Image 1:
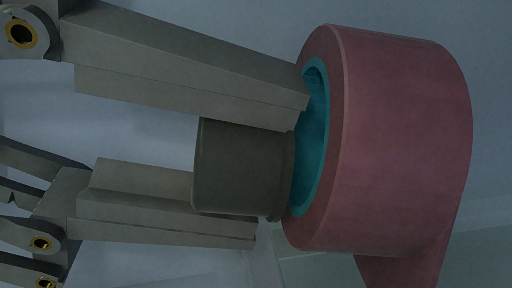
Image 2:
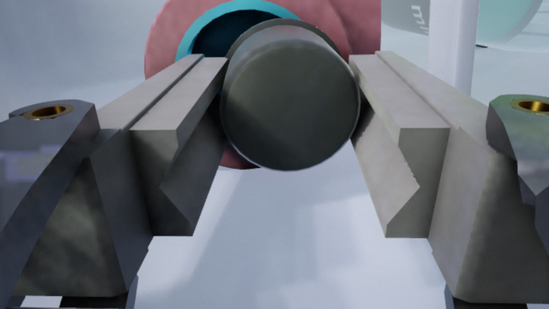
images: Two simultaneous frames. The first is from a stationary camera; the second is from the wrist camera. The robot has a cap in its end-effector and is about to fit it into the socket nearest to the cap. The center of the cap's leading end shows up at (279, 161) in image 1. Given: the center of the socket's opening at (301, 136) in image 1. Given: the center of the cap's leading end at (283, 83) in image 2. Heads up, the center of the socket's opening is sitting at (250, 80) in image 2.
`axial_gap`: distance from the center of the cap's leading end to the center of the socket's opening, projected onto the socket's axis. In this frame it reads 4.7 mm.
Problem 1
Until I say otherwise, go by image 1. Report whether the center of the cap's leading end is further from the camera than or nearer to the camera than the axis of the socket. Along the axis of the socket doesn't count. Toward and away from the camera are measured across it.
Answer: further
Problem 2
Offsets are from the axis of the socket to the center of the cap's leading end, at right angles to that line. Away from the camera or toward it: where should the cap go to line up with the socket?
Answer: Toward it
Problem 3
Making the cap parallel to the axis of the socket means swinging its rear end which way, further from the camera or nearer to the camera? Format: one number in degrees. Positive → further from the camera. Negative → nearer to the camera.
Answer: 0
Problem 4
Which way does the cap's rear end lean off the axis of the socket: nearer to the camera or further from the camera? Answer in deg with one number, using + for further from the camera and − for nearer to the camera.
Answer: 0
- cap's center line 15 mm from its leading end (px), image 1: (232, 157)
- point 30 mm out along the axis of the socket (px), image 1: (201, 125)
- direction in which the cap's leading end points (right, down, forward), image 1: [0.99, 0.10, 0.13]
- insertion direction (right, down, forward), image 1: [0.98, 0.11, 0.14]
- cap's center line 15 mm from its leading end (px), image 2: (287, 99)
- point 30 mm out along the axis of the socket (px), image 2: (249, 114)
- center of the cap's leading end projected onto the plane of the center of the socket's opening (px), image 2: (282, 79)
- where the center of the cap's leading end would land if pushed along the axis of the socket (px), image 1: (293, 163)
